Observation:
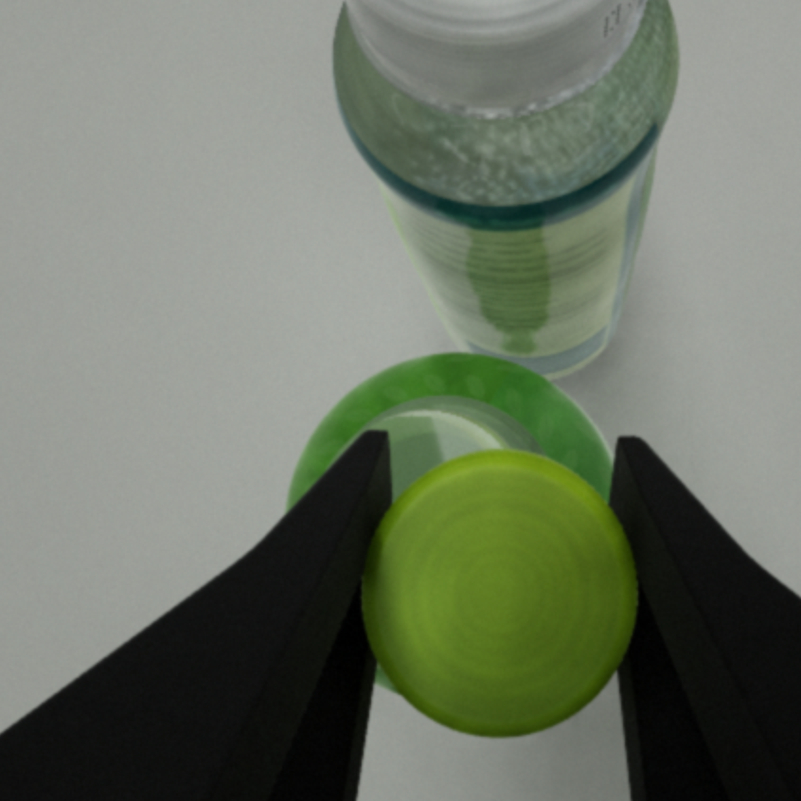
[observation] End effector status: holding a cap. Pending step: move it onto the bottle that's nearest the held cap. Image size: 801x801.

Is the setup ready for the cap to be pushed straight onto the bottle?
No. Tilt the cap's rear end 4° left and 5° toward the top of the picture, pivoting on its leading end. Move the cap 13.0 mm left and 8.1 mm toward the top of the picture. Then guide it straight on.
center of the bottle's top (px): (408, 511)
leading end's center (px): (500, 578)
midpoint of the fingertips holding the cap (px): (502, 469)
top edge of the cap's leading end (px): (500, 448)
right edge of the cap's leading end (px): (628, 578)
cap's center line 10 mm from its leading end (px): (499, 590)
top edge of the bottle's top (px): (411, 414)
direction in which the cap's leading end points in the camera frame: [-0.01, 0.17, 0.99]
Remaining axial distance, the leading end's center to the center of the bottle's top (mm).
Unclear from nearly end-on: probably 9 to 22 mm. A look from the side would settle it.
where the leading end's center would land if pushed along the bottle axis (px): (506, 575)
